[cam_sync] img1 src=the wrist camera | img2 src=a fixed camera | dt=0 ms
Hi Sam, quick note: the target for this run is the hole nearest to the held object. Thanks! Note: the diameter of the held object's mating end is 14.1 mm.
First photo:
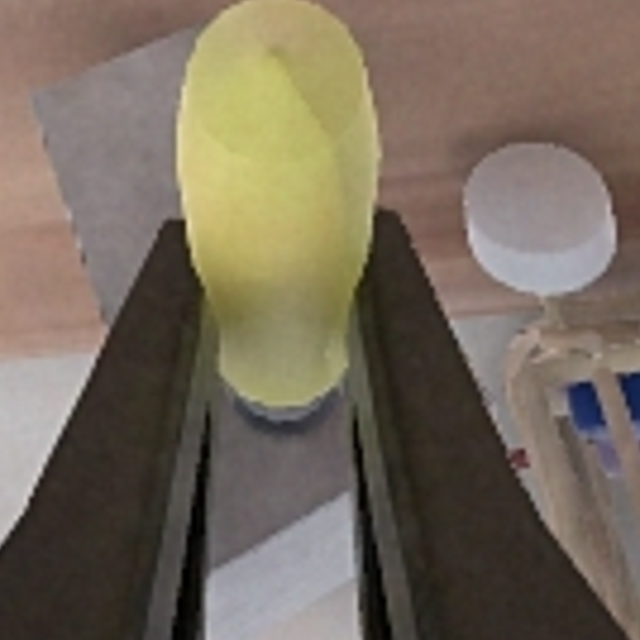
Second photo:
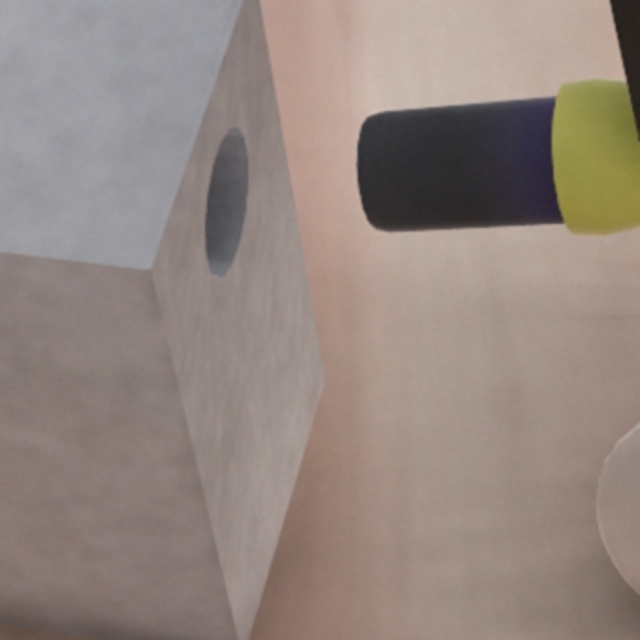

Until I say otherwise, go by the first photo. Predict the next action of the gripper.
Tilt the held object's tail end 11 degrees away from the viewer, pivoting on its leading end. Shift the held object 6.2 mm away from the viewer. Then slide it straight in.
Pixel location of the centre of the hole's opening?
(283, 366)
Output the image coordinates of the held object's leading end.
(282, 359)
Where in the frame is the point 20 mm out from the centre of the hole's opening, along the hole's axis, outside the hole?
(277, 302)
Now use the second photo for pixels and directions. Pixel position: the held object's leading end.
(374, 172)
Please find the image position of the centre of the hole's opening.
(227, 203)
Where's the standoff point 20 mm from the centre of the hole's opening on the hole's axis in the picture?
(394, 222)
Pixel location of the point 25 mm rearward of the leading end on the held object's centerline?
(590, 157)
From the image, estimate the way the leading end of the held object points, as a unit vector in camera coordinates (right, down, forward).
[-0.91, 0.05, 0.41]
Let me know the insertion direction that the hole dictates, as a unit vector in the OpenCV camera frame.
[-0.94, -0.12, 0.31]
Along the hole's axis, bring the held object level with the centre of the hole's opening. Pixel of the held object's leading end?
(225, 156)
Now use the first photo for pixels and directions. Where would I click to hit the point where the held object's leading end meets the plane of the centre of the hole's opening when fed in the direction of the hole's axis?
(287, 414)
